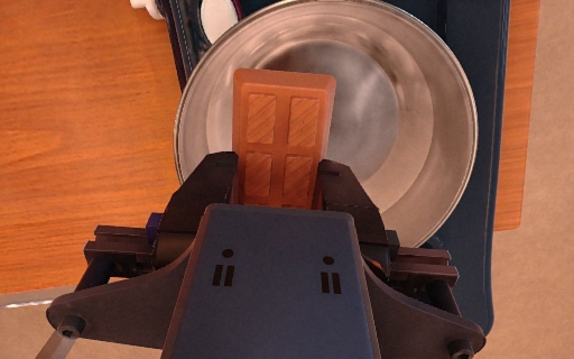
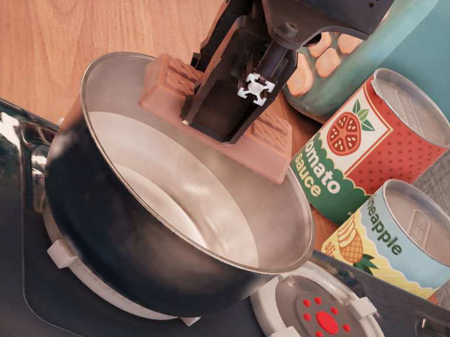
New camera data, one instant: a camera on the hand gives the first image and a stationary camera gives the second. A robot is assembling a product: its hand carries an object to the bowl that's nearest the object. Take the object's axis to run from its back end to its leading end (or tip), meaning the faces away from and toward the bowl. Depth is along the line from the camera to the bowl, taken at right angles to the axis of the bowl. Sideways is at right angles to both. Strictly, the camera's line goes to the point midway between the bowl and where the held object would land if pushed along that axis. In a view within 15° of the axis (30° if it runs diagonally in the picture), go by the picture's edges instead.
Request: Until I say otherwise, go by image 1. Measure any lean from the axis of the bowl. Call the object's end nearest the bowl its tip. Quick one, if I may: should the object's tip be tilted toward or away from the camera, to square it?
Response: Away

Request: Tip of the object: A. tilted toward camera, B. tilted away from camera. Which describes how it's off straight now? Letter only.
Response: A

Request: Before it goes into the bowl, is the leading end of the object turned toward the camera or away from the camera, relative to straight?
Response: toward

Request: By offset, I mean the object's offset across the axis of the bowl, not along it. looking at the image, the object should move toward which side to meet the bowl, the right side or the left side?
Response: the right side

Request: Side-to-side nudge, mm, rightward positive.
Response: 17.8 mm

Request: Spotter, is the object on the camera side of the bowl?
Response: Yes

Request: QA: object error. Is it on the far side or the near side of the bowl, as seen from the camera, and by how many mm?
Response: Near side, 2.3 mm

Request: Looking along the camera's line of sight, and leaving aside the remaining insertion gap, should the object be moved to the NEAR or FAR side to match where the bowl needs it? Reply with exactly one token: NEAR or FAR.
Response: FAR
